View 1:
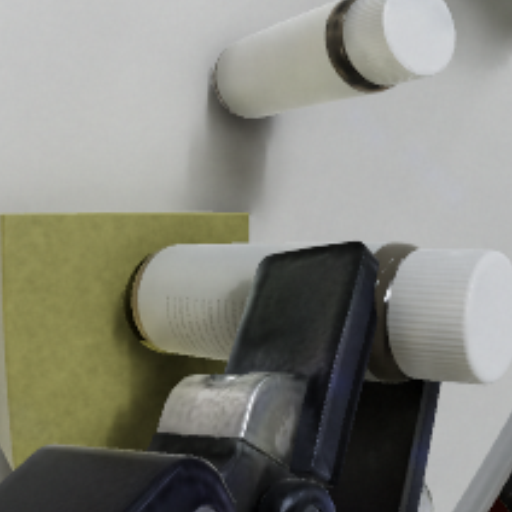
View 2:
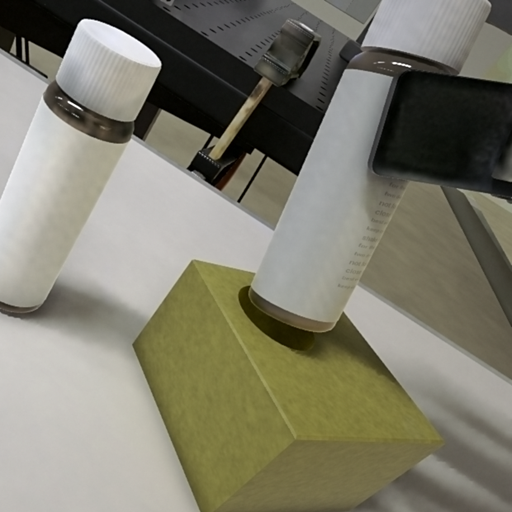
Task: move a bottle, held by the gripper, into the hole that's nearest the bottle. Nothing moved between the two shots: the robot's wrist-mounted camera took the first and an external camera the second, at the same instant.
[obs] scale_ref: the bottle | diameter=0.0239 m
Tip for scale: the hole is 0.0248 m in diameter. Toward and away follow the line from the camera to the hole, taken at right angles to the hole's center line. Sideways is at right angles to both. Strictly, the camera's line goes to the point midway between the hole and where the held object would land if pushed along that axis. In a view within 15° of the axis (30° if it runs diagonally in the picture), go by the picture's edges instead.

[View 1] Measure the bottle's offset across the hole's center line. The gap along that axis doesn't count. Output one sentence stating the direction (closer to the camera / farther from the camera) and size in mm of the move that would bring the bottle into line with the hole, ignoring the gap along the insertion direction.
Move it 3.1 mm farther from the camera.
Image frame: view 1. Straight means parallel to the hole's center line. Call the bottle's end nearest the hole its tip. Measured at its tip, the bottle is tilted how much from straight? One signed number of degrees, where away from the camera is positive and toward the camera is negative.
-16°
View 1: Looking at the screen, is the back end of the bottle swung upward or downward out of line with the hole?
upward
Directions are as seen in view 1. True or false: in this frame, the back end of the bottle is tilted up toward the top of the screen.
True
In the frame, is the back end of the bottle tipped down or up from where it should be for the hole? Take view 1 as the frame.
up
